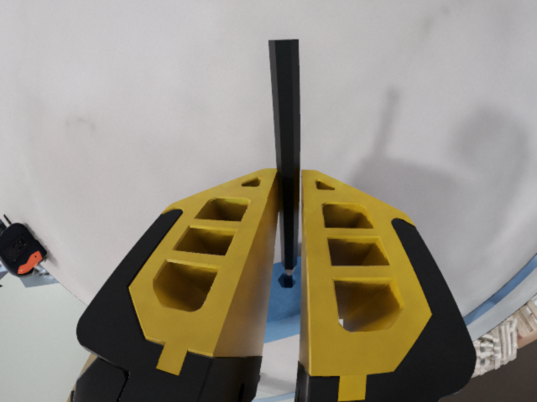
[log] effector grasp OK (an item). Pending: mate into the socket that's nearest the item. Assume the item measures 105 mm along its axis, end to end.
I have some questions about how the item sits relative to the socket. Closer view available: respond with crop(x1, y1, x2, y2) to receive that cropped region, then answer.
crop(230, 230, 330, 330)
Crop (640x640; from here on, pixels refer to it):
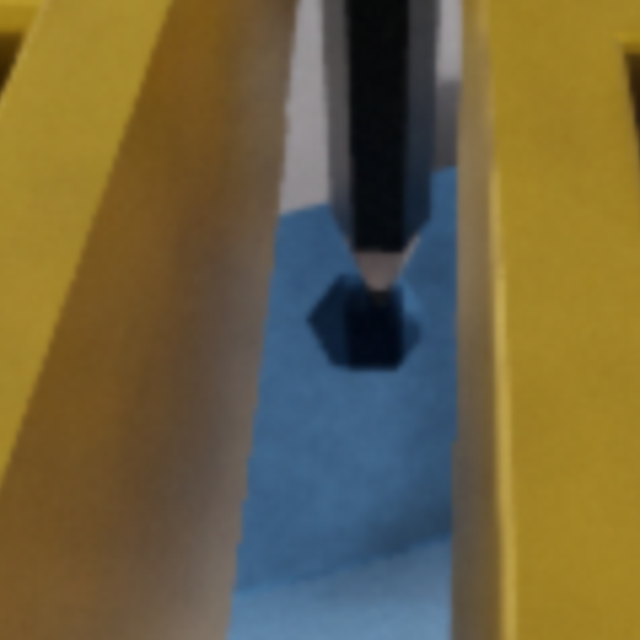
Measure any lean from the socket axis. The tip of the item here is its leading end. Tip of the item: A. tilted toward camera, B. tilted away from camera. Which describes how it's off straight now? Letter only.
A
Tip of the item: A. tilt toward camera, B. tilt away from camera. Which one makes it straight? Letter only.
B
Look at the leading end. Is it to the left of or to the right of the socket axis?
Right
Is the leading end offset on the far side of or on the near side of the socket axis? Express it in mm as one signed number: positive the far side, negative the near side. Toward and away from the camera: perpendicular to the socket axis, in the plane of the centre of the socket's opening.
0.4
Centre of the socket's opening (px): (368, 320)
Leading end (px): (380, 302)
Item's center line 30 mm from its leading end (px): (380, 72)
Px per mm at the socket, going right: 12.2
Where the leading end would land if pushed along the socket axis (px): (380, 315)
